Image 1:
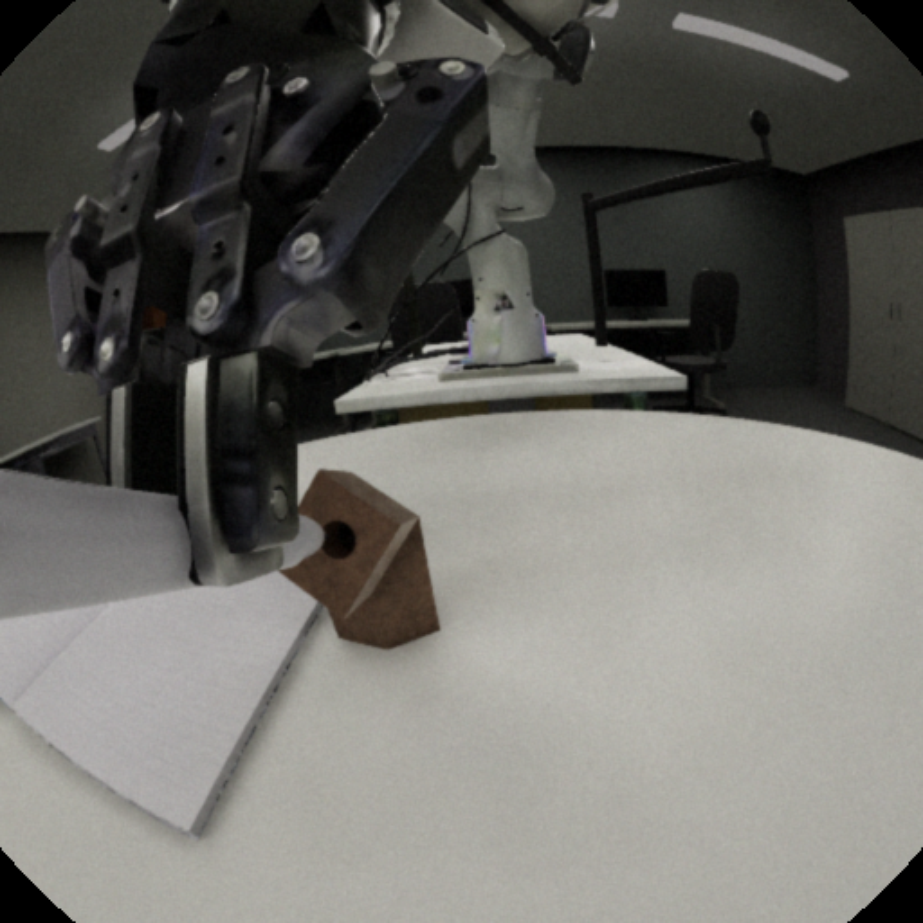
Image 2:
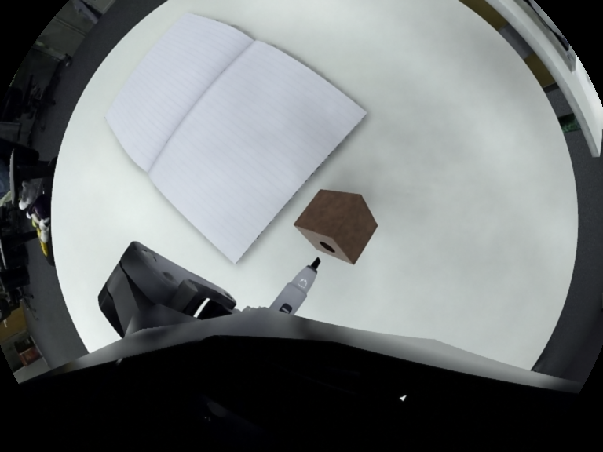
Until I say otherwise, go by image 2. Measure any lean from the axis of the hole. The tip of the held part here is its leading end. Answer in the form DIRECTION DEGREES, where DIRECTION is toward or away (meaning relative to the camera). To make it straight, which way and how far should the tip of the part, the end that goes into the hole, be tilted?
toward 5
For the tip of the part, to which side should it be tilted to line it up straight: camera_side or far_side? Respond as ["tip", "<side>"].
["tip", "camera_side"]
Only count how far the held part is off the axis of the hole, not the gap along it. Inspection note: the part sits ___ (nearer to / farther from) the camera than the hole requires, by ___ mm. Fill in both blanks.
Nearer to, 3 mm
